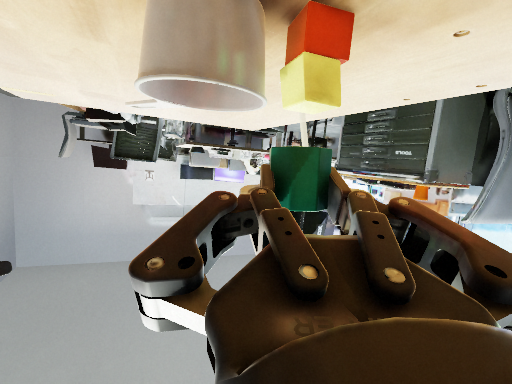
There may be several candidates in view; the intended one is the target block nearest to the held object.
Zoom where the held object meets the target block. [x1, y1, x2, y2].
[220, 10, 440, 230]
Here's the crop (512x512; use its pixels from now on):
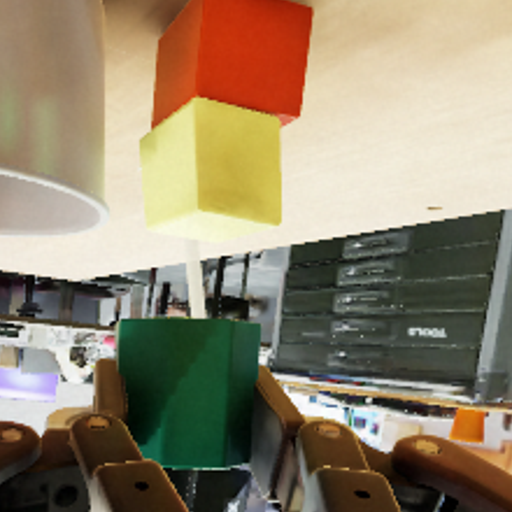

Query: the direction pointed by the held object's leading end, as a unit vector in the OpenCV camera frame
[0.03, -0.99, -0.10]

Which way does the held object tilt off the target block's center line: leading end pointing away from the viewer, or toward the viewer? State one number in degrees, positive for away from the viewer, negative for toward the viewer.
0.7

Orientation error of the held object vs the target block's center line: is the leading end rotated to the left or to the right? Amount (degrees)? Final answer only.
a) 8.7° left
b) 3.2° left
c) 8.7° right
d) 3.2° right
b

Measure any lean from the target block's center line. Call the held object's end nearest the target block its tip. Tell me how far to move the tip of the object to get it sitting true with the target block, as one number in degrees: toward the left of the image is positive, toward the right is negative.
-3.2°

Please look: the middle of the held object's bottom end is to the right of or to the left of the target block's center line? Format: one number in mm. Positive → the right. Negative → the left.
-4

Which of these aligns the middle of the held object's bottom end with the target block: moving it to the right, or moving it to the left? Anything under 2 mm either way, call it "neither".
right

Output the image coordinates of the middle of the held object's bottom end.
(185,322)

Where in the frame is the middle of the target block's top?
(209,230)

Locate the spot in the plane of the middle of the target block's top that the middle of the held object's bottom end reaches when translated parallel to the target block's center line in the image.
(197,211)

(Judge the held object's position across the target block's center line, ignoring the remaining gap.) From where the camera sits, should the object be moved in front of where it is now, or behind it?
behind

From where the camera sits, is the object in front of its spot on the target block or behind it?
in front

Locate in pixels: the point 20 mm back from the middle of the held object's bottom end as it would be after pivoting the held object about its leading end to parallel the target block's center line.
(177,394)
